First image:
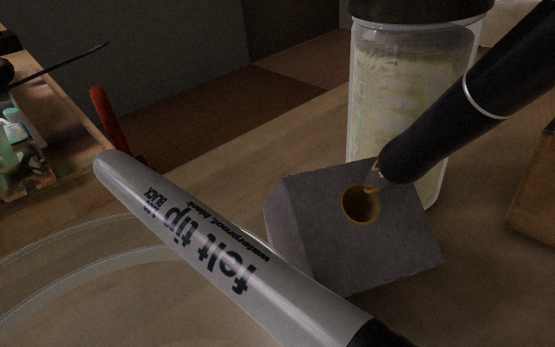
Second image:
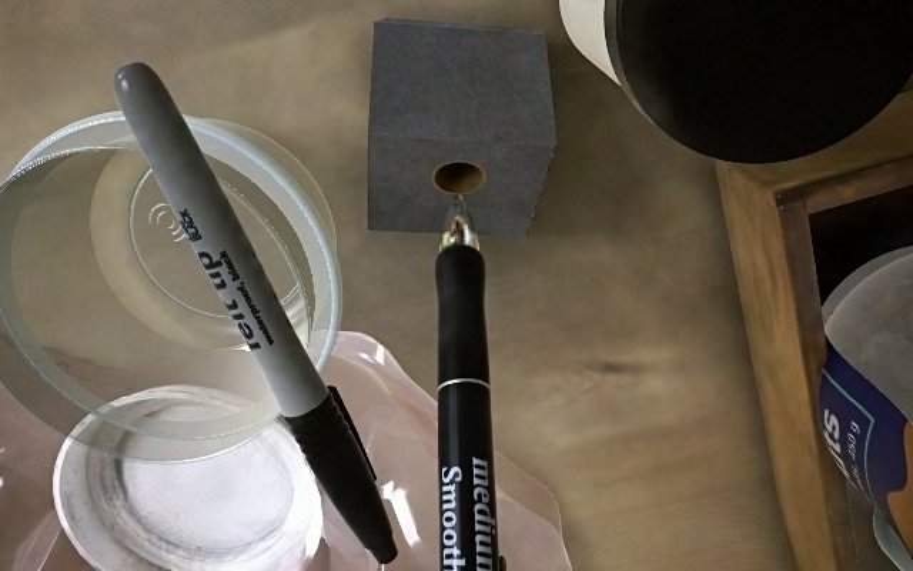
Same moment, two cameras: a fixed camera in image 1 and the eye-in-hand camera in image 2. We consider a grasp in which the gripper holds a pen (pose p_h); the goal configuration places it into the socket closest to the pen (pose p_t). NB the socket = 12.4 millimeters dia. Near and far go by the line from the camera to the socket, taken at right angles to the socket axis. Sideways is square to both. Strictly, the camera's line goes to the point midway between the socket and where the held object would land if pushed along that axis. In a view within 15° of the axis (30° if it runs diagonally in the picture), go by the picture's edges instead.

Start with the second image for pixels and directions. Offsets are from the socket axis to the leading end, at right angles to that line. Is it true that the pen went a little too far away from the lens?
No
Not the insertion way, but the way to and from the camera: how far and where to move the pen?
3 mm farther from the camera
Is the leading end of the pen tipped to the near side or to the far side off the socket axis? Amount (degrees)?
Far side, 4 degrees
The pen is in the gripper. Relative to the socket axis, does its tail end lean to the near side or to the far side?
Near side
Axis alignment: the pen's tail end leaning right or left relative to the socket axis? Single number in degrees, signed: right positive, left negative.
0
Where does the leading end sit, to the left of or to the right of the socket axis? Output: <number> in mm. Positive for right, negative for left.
0
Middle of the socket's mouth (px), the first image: (360, 203)
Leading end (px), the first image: (366, 189)
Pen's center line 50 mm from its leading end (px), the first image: (482, 98)
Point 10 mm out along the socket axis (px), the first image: (374, 195)
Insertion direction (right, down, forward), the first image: [-0.21, 0.31, 0.93]
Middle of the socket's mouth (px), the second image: (458, 178)
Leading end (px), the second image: (457, 197)
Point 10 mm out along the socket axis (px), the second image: (459, 210)
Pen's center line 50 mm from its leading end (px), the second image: (463, 381)
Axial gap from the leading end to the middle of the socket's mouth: 8 mm
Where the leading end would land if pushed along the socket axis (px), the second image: (457, 171)
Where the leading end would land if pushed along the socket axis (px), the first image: (355, 196)
